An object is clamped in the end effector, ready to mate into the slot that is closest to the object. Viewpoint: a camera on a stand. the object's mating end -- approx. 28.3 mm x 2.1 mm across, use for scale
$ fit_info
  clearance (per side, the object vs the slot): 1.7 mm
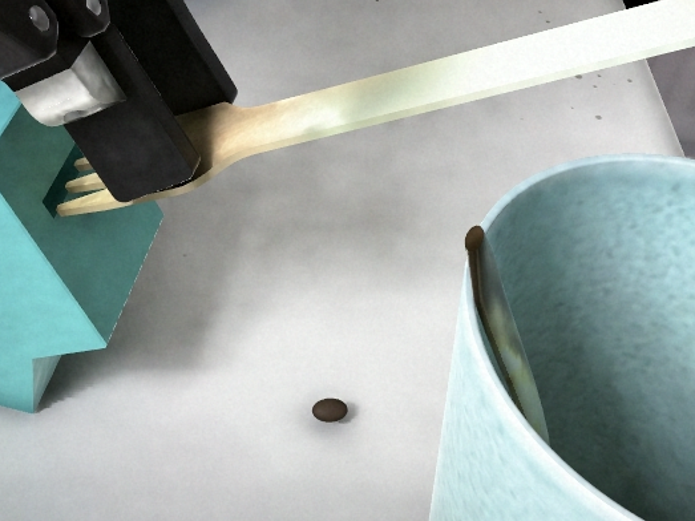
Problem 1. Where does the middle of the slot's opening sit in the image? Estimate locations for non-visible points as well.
(71, 168)
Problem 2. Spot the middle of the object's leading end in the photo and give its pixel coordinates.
(72, 176)
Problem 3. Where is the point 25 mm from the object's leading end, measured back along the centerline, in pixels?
(157, 155)
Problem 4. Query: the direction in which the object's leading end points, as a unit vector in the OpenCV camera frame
[-0.90, 0.21, 0.39]
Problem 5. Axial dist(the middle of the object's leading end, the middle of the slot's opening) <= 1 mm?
Yes
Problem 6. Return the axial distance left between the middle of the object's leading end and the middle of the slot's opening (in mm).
0
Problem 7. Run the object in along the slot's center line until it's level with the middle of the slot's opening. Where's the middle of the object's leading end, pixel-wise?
(71, 177)
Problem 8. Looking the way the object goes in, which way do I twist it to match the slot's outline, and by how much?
Clockwise, 7°
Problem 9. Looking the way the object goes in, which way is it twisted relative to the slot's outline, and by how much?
Counterclockwise, 7°
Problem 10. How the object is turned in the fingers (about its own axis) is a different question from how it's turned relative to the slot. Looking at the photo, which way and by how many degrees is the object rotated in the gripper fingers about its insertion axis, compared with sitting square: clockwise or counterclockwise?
counterclockwise, 12°
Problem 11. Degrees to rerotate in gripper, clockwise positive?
+12°
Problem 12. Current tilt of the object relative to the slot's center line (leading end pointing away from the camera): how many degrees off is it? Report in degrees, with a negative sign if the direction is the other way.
1
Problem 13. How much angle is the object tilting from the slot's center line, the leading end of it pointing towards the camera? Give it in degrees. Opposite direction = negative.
-1
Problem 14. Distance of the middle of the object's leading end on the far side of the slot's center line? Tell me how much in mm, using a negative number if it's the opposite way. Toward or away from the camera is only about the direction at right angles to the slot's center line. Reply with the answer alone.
-1
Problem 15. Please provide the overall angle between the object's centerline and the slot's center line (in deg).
2
